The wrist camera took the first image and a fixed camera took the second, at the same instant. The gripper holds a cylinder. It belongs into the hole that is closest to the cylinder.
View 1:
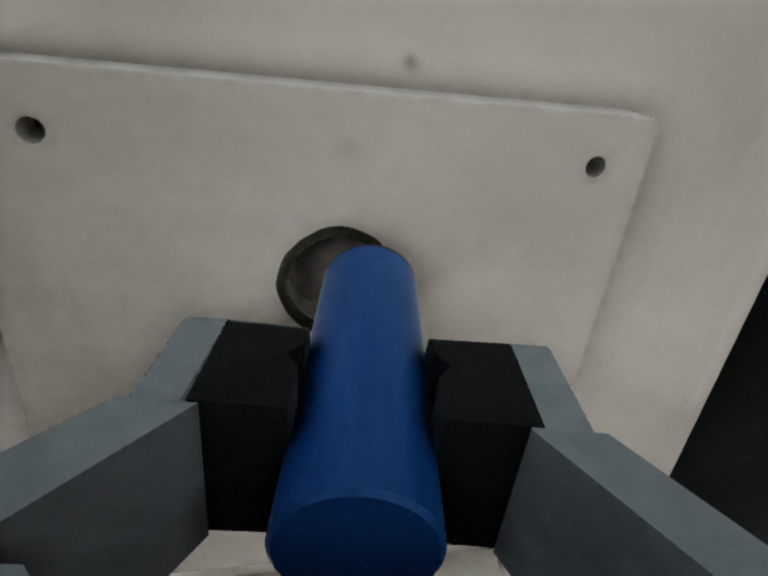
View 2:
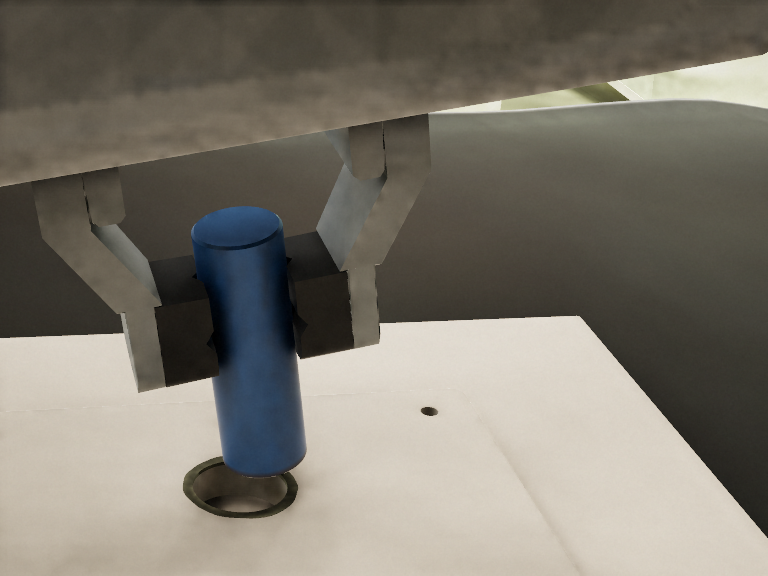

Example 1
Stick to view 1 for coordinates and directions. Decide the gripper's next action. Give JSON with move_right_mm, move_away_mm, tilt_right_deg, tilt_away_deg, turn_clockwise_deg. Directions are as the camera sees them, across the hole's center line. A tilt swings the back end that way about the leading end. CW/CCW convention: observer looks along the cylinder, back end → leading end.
{"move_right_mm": -5.4, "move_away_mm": 0.6, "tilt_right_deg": 10, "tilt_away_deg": 1, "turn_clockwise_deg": 0}
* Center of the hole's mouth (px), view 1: [337, 283]
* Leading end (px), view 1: [369, 285]
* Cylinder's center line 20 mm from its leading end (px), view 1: [366, 354]
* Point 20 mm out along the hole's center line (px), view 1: [350, 344]
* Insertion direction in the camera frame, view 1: [-0.18, -0.45, 0.87]
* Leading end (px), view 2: [265, 454]
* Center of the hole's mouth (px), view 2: [240, 485]
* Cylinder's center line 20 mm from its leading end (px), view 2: [253, 365]
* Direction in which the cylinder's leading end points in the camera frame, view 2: [0.06, 0.86, 0.50]
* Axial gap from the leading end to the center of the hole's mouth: 5.2 mm
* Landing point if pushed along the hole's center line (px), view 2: [263, 477]
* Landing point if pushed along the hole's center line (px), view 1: [365, 272]
